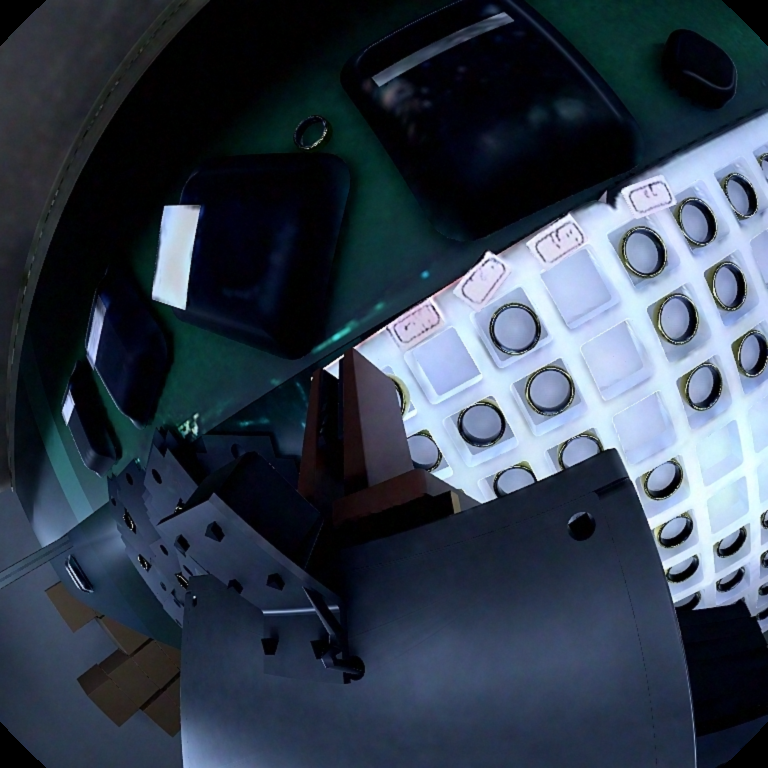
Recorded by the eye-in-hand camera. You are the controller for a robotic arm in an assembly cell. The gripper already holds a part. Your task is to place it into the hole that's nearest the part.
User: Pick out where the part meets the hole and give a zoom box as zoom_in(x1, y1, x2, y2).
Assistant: zoom_in(320, 310, 510, 500)
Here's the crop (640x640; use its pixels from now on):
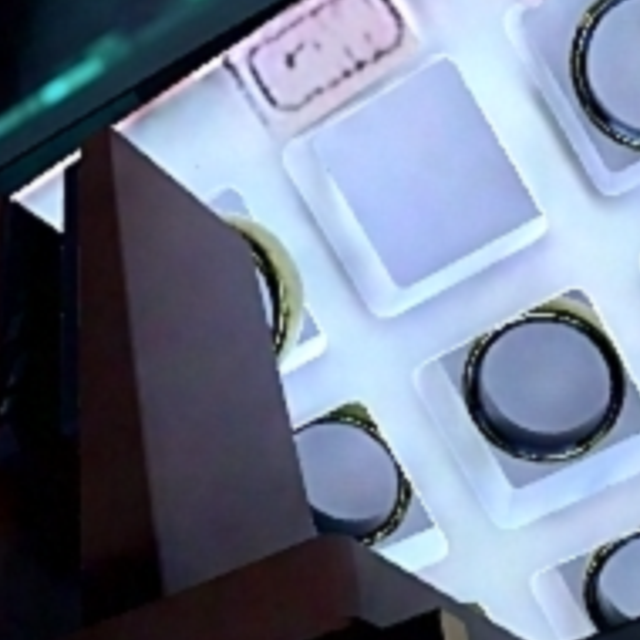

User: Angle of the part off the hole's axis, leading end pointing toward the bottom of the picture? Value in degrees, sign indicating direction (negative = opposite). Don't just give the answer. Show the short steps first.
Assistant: Leading end at (221, 298)
10 mm back along its center line: (190, 313)
If it were straight, that would be at (192, 320)
The difference has a component of 6.1 px toward the top of the picture
At about 7.77 px/mm, that's 6.1 / 7.77 = 0.8 mm
Its tail end leans asin(0.8 / 10) = 5° that way, so its leading end points toward the bottom of the picture
So: 5

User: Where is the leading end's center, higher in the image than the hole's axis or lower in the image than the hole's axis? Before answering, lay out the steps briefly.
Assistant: Leading end at (221, 298), hole at (204, 306)
Gap along the axis ≈ 14.3 mm
Pushed straight in, it lands at (256, 271)
Its miss has a component of 40.5 px toward the top of the picture
Scale that way ≈ 6.72 px/mm
Offset = 40.5 / 6.72 = 6.0 mm
So: Higher

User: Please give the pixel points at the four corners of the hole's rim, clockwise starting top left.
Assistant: (87, 268), (230, 180), (329, 346), (181, 423)

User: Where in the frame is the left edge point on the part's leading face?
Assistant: (140, 289)

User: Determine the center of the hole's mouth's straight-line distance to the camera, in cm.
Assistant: 17.2 cm

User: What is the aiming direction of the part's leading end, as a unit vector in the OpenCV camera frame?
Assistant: [0.38, -0.15, 0.91]
